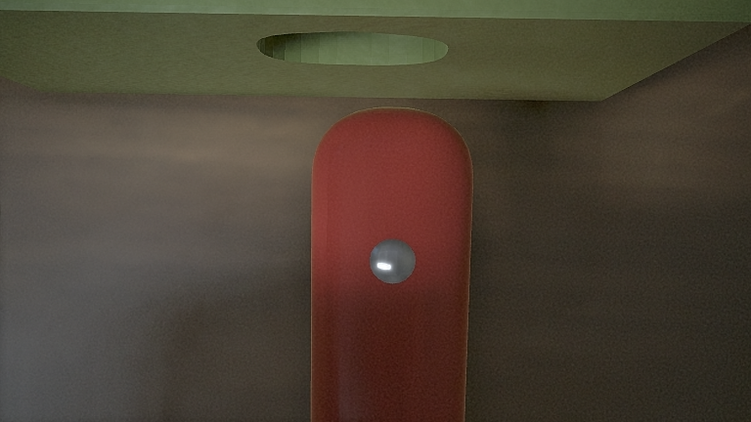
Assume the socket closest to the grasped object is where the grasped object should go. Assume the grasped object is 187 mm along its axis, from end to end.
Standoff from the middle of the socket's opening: 6.3 mm
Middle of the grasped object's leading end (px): (393,110)
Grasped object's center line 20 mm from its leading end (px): (389,302)
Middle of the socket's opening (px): (352,50)
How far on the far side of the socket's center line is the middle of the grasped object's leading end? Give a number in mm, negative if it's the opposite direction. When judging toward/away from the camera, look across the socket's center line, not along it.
-0.4
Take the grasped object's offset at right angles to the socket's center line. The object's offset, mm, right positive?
4.4 mm
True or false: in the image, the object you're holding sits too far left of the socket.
False
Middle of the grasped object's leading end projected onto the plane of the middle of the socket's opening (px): (394,50)
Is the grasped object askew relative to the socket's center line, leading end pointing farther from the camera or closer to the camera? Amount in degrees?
4° farther
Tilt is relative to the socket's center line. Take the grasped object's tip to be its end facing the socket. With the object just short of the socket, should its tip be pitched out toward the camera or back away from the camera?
Out toward the camera
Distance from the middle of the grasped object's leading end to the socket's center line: 4.4 mm
